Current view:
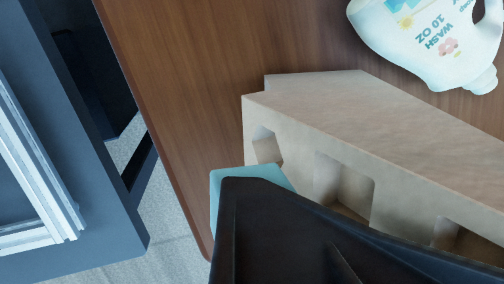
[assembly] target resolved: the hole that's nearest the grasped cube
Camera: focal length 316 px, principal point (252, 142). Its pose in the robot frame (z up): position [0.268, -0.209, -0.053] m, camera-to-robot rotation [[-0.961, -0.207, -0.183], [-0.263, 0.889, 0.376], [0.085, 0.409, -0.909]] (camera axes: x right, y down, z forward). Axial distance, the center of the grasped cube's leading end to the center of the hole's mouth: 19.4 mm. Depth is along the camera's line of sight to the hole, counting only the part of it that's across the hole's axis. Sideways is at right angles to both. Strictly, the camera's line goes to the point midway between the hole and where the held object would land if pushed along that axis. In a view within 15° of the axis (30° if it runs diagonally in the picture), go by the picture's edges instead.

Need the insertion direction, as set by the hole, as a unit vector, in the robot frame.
[-0.86, -0.26, -0.44]
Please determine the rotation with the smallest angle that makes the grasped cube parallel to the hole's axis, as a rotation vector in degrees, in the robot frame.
[2, -13, 3]
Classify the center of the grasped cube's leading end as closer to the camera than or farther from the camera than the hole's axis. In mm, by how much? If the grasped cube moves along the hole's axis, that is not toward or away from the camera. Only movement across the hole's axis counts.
Farther, 2.6 mm
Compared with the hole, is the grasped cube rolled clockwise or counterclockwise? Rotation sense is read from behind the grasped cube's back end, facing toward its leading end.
Clockwise
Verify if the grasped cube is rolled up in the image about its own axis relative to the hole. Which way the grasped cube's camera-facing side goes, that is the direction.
No
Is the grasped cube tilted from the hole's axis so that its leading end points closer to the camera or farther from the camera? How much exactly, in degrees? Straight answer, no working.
Closer, 7.2°
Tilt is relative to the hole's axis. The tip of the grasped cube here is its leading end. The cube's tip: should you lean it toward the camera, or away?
away
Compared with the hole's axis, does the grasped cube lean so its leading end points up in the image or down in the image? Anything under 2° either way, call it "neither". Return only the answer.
Down
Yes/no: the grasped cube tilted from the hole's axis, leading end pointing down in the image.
Yes
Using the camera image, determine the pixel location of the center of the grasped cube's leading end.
(286, 210)
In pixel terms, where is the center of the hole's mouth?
(338, 198)
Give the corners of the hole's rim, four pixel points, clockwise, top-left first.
(314, 148), (375, 180), (364, 252), (311, 211)
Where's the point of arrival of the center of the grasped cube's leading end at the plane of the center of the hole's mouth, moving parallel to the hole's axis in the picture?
(330, 191)
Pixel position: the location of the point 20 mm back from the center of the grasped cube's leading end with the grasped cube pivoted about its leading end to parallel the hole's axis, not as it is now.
(232, 232)
